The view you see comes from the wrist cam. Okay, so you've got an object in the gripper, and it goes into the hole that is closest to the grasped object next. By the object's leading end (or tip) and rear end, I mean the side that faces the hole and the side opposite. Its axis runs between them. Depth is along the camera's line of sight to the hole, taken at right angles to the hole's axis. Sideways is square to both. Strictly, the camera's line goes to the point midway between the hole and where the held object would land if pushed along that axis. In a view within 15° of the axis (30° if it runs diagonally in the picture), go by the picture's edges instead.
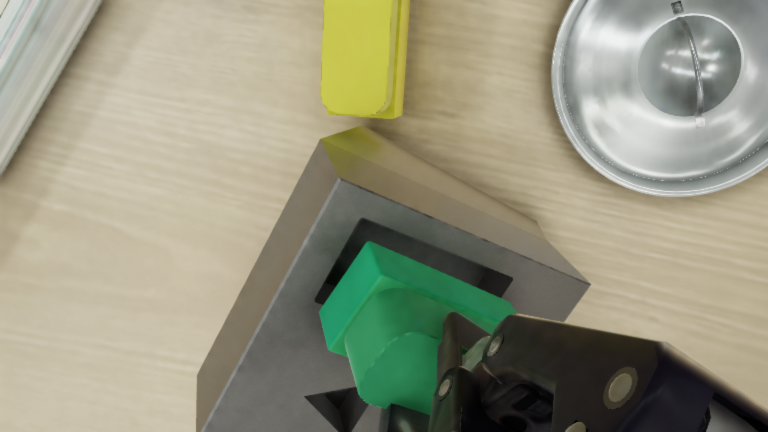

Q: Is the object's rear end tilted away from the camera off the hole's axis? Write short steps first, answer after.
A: If it were straight, the object would be seen about 39° from end-on
It's seen about 43° from end-on
Its rear end leans 43 - 39 = 4° away from the camera, so its leading end points toward the camera
=> Yes
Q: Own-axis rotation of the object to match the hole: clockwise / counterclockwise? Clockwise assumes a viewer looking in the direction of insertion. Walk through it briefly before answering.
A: Across its leading end, its midline runs from (393, 340) to (444, 273)
Matched to the hole, that would run from (395, 340) to (442, 272)
So it's rolled about 3° clockwise
=> Counterclockwise
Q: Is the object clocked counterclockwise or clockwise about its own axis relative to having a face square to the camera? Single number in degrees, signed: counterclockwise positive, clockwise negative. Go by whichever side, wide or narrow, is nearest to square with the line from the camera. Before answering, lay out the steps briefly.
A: Across its leading end, its midline runs from (393, 340) to (444, 273)
Square to the camera, that would run from (377, 326) to (459, 288)
So it's rolled about 36° counterclockwise
=> 36
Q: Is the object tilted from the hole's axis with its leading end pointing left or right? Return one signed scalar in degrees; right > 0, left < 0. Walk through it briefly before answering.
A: Leading end at (418, 307)
10 mm back along its center line: (427, 326)
If it were straight, that would be at (427, 324)
The difference has a component of 1.1 px left
At about 3.02 px/mm, that's 1.1 / 3.02 = 0.4 mm
Its rear end leans asin(0.4 / 10) = 2° that way, so its leading end points right
=> 2
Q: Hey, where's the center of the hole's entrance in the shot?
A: (417, 289)
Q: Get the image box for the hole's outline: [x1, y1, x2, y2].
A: [312, 216, 514, 350]
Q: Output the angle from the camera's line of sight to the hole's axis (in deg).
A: 38°
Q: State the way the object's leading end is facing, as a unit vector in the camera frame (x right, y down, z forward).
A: [-0.24, -0.50, 0.83]
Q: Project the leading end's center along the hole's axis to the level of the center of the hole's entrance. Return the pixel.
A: (410, 292)
